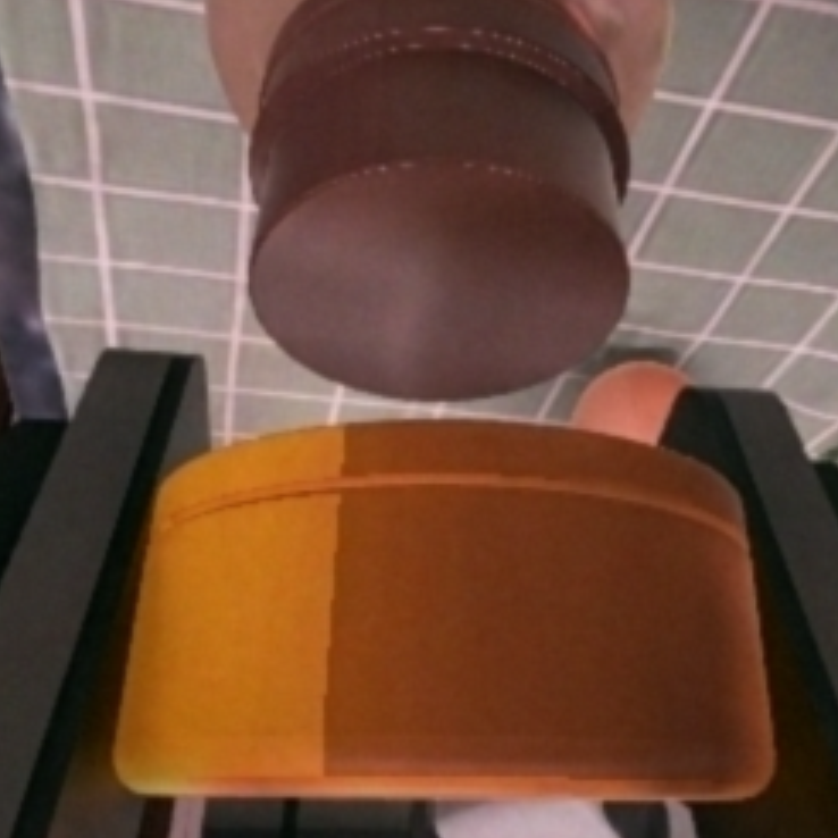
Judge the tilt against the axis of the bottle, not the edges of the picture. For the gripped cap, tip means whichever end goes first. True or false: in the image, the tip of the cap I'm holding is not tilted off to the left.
True
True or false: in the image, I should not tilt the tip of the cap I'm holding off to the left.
False
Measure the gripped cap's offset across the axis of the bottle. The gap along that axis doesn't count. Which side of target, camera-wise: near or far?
Near.
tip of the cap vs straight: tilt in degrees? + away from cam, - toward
-10°
